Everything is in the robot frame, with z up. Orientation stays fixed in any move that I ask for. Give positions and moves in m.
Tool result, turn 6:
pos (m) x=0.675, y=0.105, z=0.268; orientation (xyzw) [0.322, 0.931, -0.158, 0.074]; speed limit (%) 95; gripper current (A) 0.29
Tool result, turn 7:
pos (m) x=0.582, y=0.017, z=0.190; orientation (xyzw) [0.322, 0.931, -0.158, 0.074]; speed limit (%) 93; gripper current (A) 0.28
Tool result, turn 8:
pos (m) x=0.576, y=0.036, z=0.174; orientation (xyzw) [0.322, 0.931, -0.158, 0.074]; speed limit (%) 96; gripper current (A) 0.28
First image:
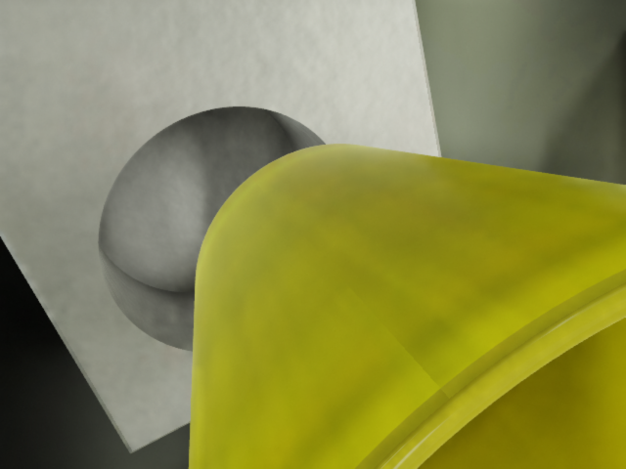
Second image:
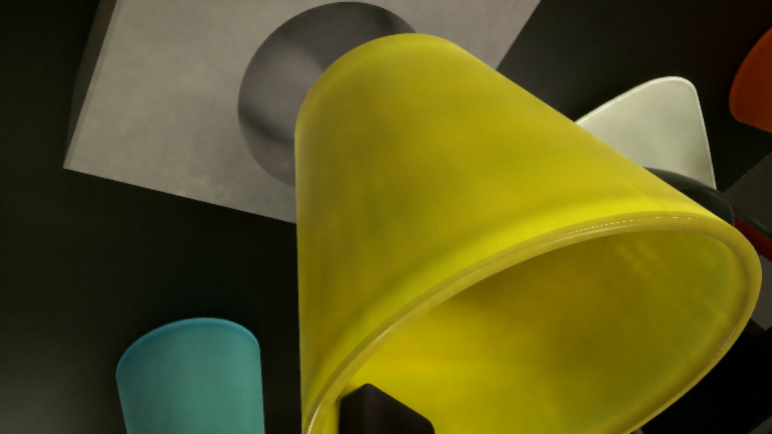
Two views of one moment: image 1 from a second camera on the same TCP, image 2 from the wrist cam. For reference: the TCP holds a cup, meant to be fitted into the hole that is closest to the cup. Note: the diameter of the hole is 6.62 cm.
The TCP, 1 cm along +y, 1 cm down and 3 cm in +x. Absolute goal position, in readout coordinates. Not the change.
x=0.606, y=0.046, z=0.164
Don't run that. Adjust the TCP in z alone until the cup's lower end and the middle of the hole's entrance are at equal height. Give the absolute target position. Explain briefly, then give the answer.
Now at x=0.576, y=0.036, z=0.174
Move by x=0.000, y=0.000, z=-0.033
x: 0.576 + 0.000 = 0.576
y: 0.036 + 0.000 = 0.036
z: 0.174 - 0.033 = 0.141
So: x=0.576, y=0.036, z=0.141
